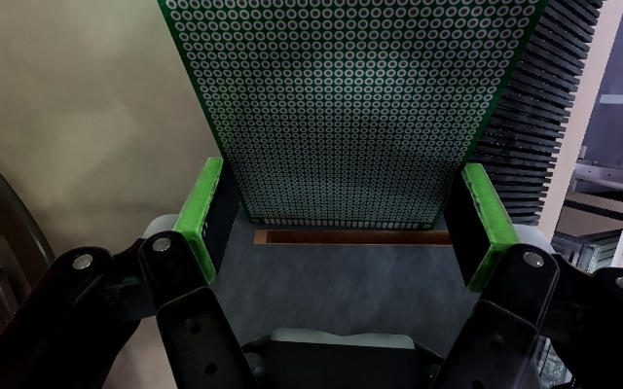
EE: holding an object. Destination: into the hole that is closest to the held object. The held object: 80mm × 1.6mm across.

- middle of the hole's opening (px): (363, 237)
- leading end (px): (339, 225)
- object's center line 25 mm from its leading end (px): (340, 194)
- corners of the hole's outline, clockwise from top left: (267, 230), (462, 231), (465, 244), (265, 243)
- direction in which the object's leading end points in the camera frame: [0.05, 0.54, 0.84]
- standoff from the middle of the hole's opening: 1.5 mm
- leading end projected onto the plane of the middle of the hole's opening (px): (339, 226)
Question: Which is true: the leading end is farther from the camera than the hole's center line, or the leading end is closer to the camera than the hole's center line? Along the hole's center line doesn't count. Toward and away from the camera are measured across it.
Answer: farther
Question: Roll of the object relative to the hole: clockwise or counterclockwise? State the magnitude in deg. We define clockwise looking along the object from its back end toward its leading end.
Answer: 1° clockwise
